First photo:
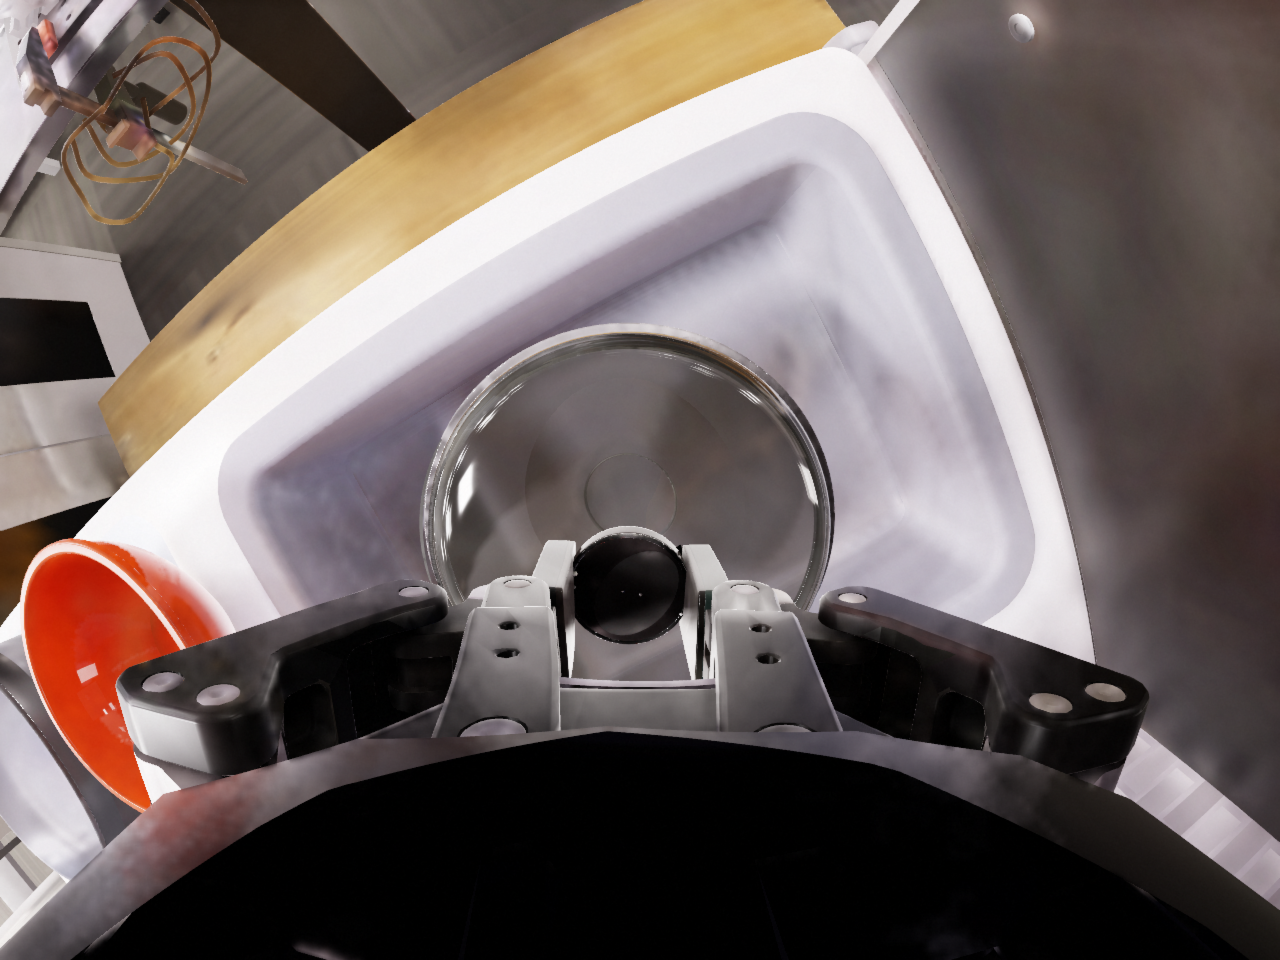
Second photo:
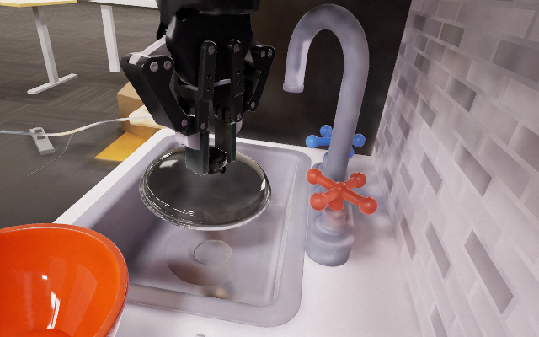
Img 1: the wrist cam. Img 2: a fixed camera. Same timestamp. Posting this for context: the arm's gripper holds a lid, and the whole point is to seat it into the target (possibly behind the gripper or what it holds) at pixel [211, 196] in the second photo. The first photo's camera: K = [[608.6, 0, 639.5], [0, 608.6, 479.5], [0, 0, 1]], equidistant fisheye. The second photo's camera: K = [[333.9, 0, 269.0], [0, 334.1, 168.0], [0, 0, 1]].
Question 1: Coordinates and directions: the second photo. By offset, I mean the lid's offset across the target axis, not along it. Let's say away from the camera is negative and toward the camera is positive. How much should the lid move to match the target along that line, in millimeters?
+1 mm

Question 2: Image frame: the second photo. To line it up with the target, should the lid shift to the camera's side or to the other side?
the camera's side

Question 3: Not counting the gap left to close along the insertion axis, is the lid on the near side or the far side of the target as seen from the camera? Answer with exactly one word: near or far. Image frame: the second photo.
far

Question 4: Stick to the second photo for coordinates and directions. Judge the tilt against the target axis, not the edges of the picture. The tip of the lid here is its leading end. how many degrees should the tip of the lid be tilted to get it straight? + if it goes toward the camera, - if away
+5°

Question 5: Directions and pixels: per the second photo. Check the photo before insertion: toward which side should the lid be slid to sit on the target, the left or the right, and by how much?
The right, 3 mm

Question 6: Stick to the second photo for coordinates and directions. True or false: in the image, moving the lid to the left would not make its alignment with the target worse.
False

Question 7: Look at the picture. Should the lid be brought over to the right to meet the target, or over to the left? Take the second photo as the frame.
right

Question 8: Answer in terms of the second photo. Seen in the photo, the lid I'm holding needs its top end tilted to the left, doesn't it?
Yes
